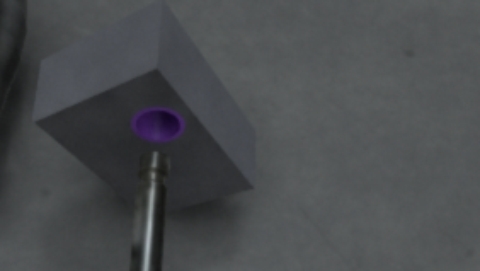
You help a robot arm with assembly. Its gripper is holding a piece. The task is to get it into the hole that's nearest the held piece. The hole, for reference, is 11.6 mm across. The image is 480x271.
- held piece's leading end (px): (154, 158)
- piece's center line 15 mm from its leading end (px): (150, 211)
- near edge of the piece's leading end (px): (155, 150)
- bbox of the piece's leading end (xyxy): [139, 150, 170, 166]
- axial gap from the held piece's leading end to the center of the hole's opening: 10.0 mm
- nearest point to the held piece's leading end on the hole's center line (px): (155, 157)
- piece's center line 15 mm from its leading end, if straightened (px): (150, 209)
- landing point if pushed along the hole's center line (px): (156, 126)
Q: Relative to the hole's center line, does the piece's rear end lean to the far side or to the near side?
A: far side
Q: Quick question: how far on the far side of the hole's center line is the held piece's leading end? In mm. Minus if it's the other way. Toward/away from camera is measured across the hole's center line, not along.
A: 0.5
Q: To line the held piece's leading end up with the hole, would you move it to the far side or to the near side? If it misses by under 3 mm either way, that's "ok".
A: ok
